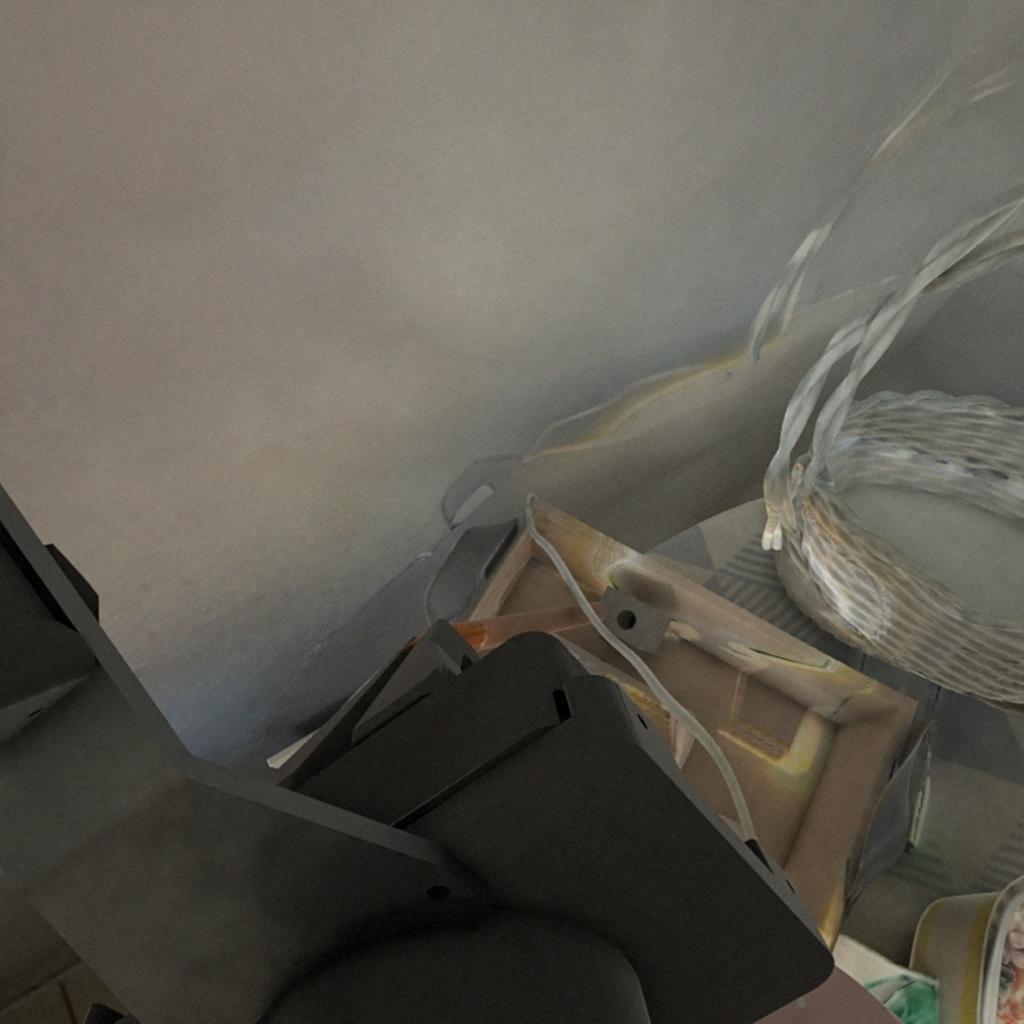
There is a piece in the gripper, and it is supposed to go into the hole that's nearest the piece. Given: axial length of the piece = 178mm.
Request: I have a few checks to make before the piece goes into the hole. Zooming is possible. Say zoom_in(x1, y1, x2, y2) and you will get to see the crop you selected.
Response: zoom_in(550, 580, 660, 690)
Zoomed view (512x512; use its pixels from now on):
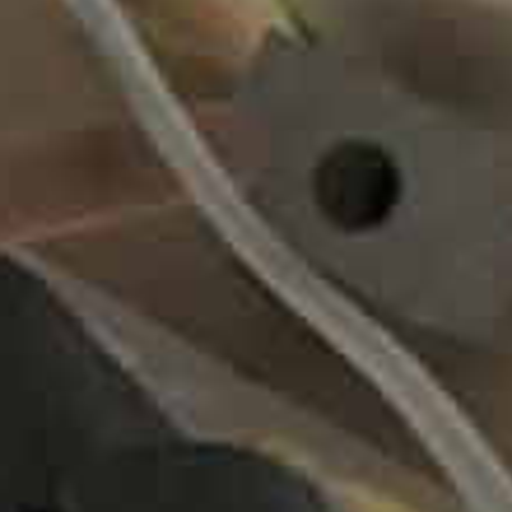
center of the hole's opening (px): [355, 185]
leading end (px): [221, 146]
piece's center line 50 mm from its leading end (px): [65, 177]
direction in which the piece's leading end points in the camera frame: [0.39, 0.07, 0.92]
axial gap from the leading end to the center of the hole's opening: 30.3 mm
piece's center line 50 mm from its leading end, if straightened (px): [9, 72]
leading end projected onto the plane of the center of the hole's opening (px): [326, 183]
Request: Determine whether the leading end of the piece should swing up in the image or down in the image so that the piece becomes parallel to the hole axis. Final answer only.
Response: down
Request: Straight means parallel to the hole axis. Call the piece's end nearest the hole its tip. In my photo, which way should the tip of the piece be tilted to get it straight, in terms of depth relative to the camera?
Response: Toward the camera
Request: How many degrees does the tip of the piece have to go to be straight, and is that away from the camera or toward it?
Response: 10°, toward the camera
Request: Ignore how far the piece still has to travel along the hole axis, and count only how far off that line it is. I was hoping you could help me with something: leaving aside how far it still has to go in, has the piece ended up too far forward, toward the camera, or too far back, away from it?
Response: back
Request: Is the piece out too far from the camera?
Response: Yes
